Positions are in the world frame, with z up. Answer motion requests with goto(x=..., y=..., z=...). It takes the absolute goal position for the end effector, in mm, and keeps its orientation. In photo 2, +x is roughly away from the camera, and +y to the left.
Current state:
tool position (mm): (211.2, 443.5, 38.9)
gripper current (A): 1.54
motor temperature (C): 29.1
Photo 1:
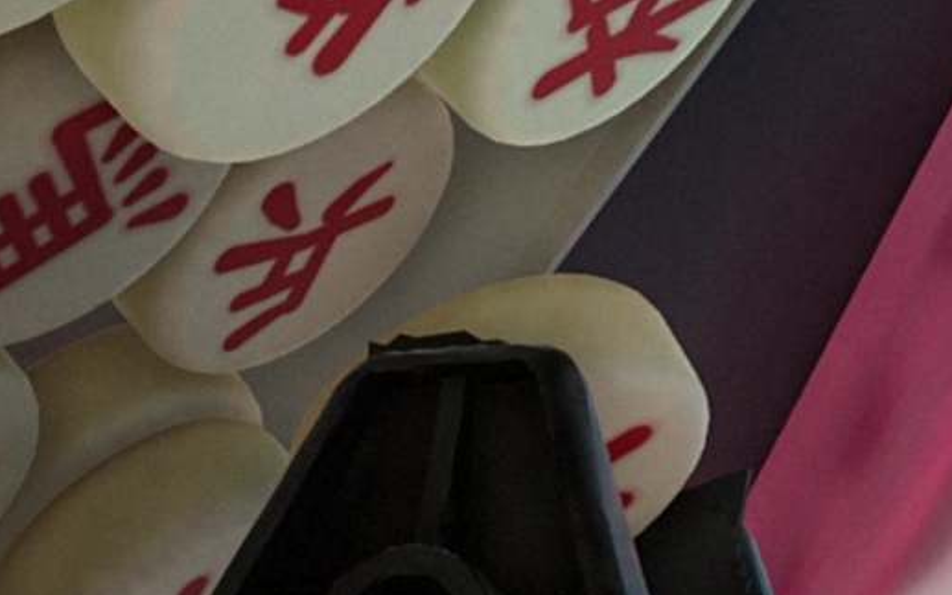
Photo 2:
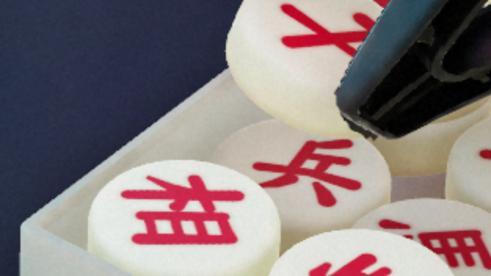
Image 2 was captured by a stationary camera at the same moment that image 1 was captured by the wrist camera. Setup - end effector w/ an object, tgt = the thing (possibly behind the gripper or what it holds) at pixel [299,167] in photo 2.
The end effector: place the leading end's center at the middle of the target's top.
goto(x=213.8, y=443.9, z=21.7)
